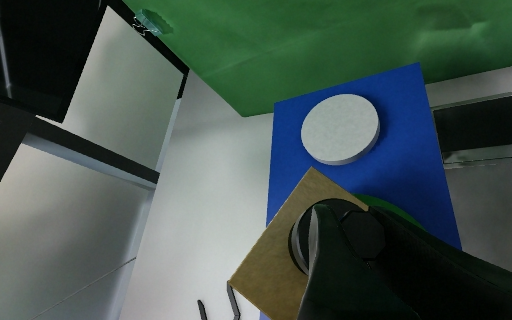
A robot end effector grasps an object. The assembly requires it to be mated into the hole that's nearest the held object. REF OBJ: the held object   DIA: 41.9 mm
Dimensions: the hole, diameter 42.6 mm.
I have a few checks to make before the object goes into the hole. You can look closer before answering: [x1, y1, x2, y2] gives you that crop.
[230, 160, 390, 320]
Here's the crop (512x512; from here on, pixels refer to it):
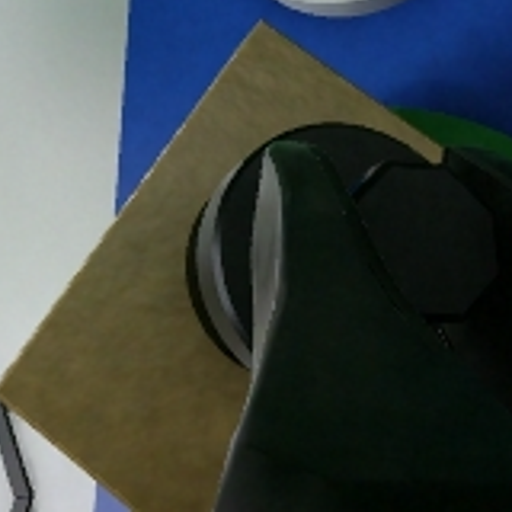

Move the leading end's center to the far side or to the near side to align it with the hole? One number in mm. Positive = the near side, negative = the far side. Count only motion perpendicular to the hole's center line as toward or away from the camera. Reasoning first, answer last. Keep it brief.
Leading end at x=318, y=264, hole at x=287, y=270
Gap along the axis ≈ 32.7 mm
Pushed straight in, it lands at x=267, y=271
Its miss has a component of 20.4 px to the near side
Scale that way ≈ 4.72 px/mm
Offset = 20.4 / 4.72 = 4.3 mm
So: -4.3

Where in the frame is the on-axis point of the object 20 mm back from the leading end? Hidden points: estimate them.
x=359, y=254

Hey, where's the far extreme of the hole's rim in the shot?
x=386, y=258

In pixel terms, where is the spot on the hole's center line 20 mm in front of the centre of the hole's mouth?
x=319, y=266

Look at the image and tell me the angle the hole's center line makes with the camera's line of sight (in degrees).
17

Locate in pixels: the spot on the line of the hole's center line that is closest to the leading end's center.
x=343, y=263

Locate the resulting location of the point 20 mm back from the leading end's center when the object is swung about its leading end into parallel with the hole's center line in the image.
x=362, y=258
